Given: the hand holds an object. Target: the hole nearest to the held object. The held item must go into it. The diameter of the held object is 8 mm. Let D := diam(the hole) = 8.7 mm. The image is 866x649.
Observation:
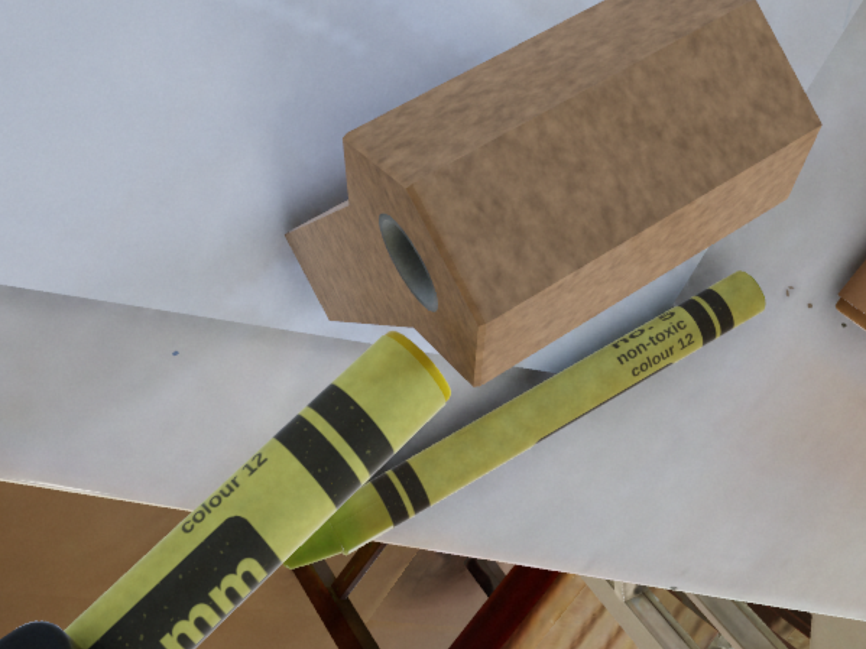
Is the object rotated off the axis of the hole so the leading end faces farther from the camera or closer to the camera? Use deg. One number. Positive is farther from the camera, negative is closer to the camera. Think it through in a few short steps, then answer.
If it were straight, the object would be seen about 78° from end-on
It's seen about 77° from end-on
Its tail end leans 78 - 77 = 1° closer to the camera, so its leading end points farther from the camera
Answer: +1
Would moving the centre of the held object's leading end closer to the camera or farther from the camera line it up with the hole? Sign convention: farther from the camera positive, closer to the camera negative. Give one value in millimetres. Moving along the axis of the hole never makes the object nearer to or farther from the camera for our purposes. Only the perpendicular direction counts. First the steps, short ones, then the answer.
Leading end at (421, 362), hole at (407, 262)
Gap along the axis ≈ 3.6 mm
Pushed straight in, it lands at (455, 342)
Its miss has a component of 2.4 px closer to the camera
Scale that way ≈ 2.74 px/mm
Offset = 2.4 / 2.74 = 0.9 mm
Answer: +0.9
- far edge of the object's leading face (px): (411, 366)
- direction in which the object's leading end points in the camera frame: [0.72, -0.61, 0.34]
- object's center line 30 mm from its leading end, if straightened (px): (105, 549)
